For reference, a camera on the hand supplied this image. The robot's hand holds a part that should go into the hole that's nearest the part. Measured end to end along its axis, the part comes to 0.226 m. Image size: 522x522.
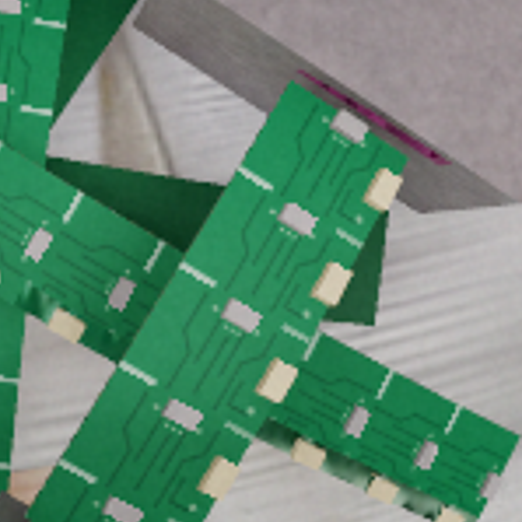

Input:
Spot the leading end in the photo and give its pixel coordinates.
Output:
[352, 118]
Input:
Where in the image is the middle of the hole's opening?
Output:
[375, 117]
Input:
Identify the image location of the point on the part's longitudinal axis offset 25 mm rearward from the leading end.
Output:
[295, 220]
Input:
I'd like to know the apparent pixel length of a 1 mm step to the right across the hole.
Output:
4.7
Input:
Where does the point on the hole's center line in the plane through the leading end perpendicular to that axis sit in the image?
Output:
[368, 128]
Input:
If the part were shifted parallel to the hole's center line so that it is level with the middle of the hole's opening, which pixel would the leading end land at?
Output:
[358, 107]
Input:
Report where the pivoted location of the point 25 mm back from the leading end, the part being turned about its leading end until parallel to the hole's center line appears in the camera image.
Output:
[294, 221]
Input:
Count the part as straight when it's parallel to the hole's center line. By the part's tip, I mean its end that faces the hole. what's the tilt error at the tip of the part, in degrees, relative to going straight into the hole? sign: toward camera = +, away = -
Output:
-3°
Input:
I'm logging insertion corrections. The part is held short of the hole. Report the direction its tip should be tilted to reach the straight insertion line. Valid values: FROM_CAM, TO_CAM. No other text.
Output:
TO_CAM
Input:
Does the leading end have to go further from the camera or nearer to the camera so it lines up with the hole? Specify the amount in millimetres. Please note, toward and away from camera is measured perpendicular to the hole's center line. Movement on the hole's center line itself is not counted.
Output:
Hard to tell from this view: somewhere between 3.0 mm nearer and 8.0 mm further. A closer look or another angle would help.
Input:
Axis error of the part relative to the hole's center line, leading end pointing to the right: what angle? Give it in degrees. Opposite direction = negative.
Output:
0
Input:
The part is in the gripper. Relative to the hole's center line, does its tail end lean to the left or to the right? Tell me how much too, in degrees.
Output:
0°
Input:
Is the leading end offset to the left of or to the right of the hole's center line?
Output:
Left
